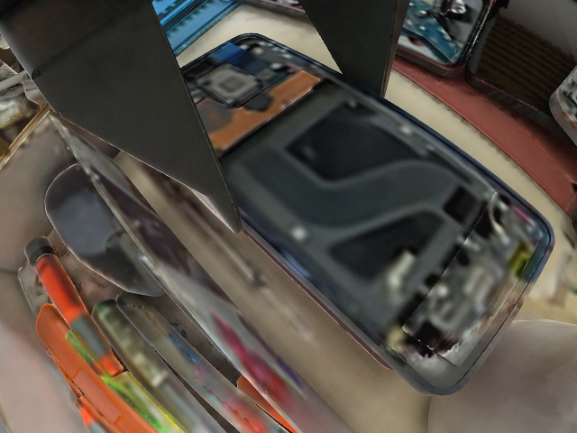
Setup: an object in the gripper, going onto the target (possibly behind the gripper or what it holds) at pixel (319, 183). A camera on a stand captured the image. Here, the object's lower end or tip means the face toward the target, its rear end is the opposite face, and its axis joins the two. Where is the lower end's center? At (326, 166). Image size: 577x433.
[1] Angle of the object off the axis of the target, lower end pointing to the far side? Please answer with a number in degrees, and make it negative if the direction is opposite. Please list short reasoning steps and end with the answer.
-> If it were straight, the object would be seen about 25° from end-on
It's seen about 38° from end-on
Its rear end leans 38 - 25 = 13° to the far side, so its lower end points to the near side
Answer: -13
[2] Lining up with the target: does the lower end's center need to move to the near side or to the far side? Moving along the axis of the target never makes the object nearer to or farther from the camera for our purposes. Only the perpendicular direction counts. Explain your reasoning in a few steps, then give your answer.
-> Lower end at (326, 166), target at (319, 183)
Gap along the axis ≈ 22.9 mm
Pushed straight on, it lands at (329, 190)
Its miss has a component of 8.7 px to the near side
Scale that way ≈ 2.27 px/mm
Offset = 8.7 / 2.27 = 3.8 mm
Answer: far side
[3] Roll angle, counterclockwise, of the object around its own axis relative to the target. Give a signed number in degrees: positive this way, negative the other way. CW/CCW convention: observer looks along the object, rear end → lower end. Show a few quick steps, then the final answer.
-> Across its lower end, its midline runs from (192, 75) to (508, 320)
Matched to the target, that would run from (192, 76) to (509, 319)
So it's rolled about 0°
Answer: 0
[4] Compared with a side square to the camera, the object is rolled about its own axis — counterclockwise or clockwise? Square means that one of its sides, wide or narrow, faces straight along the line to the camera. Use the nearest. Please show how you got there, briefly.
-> Across its lower end, its midline runs from (192, 75) to (508, 320)
Square to the camera, that would run from (124, 148) to (527, 197)
So it's rolled about 36° clockwise
Answer: clockwise
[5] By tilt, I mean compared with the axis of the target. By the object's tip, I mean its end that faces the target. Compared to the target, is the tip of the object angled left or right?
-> Left.
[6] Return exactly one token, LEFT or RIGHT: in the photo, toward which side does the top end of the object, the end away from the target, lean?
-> RIGHT
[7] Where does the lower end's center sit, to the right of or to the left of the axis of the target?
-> right
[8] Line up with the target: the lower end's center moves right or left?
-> left
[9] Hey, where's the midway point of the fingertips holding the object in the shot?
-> (291, 142)
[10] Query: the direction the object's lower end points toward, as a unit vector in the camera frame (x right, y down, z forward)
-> [0.15, 0.50, 0.85]
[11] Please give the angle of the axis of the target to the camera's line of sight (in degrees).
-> 23
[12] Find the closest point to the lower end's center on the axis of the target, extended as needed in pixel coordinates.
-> (315, 158)
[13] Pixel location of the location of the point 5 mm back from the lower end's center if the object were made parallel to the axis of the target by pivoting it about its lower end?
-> (326, 160)
